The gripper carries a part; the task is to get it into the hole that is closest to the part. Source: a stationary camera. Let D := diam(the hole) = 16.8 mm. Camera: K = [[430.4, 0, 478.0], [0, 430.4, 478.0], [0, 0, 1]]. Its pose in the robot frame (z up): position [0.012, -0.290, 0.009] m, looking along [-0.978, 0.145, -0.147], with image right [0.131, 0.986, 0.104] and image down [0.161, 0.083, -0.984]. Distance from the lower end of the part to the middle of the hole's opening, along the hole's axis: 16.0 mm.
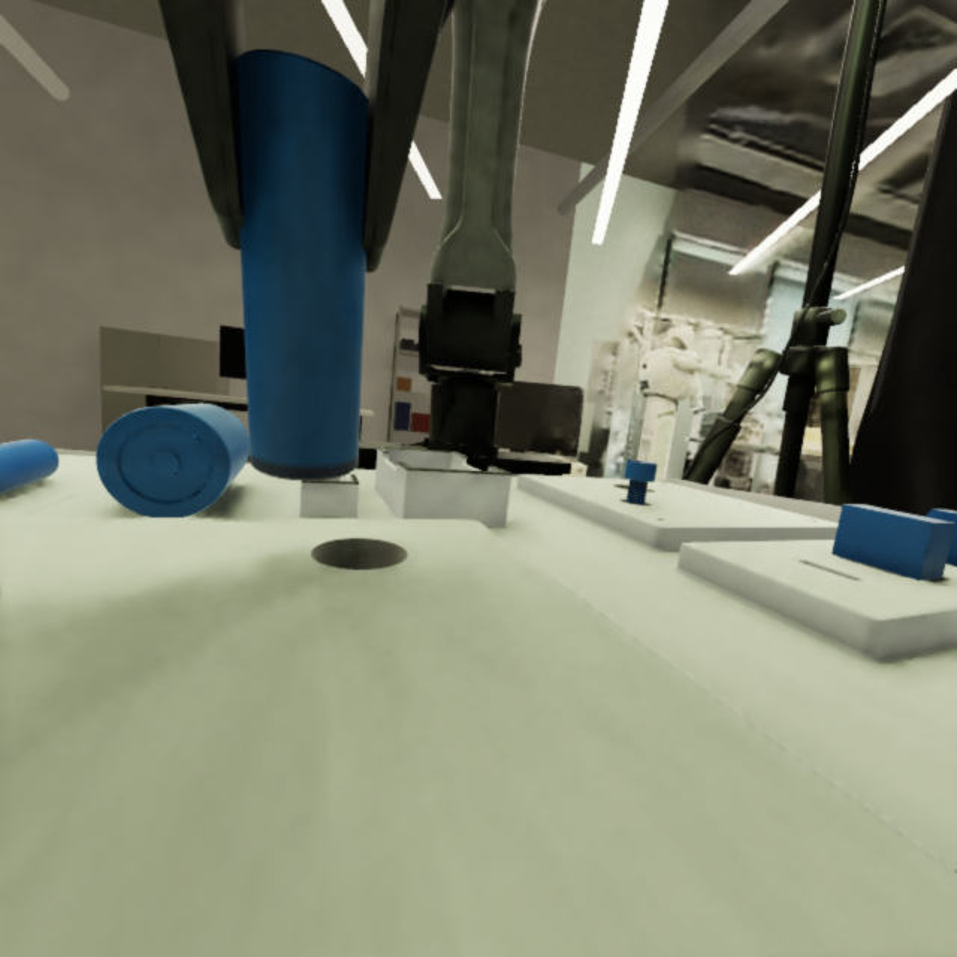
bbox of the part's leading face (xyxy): [250, 449, 357, 481]
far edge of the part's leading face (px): (309, 450)
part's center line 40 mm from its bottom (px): (307, 178)
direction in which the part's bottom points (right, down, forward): [-0.13, 0.94, 0.32]
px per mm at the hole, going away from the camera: 1.8
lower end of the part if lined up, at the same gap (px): (366, 465)
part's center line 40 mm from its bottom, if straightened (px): (318, 198)
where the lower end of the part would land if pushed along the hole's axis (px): (302, 558)
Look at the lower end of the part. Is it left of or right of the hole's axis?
left
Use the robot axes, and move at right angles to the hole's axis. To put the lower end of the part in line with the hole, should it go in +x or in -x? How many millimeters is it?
-x, 5.0 mm
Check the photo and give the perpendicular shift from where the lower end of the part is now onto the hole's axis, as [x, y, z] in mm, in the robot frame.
[-5.0, 8.9, 0.0]
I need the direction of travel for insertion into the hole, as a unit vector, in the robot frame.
[0.00, 0.00, -1.00]
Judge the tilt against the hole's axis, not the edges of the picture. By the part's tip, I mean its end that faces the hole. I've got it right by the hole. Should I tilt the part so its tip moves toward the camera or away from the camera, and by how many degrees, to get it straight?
Tip toward the camera, 10.4°
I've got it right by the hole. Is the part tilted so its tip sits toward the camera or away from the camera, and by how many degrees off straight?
Tip away from the camera, 10.4°
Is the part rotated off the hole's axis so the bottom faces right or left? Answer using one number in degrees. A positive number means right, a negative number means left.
1.4
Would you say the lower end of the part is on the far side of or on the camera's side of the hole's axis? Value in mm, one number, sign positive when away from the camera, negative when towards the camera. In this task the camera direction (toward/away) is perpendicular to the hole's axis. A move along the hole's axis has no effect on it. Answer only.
-3.4
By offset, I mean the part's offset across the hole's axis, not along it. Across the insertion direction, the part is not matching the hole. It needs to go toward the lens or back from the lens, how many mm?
Back from the lens, 3.4 mm.
